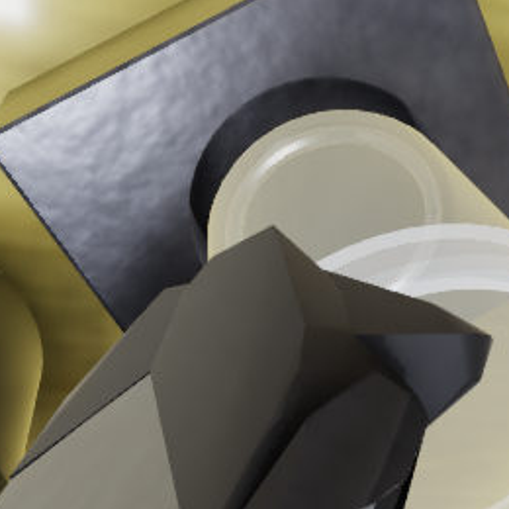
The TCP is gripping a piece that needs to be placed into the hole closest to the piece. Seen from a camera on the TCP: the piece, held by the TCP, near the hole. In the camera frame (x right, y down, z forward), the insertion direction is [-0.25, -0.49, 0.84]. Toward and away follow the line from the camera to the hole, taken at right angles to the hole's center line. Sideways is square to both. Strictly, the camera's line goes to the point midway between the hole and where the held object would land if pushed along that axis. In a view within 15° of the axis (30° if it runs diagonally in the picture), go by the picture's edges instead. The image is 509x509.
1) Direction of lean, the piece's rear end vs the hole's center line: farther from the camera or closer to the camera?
Farther
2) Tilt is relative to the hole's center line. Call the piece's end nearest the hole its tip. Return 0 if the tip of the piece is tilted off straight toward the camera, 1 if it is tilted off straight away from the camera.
0
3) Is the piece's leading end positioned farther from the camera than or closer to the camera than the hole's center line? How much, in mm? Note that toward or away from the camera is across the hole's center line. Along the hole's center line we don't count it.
0 mm
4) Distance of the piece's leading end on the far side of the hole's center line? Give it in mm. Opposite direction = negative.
0
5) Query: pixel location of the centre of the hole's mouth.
x=325, y=214
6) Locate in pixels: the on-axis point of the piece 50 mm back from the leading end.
x=416, y=411
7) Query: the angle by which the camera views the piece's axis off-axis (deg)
32.6°
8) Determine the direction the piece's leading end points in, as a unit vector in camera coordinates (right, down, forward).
[-0.29, -0.62, 0.73]
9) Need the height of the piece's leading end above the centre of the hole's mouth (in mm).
7 mm
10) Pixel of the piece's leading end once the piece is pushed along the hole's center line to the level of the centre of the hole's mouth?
x=327, y=210
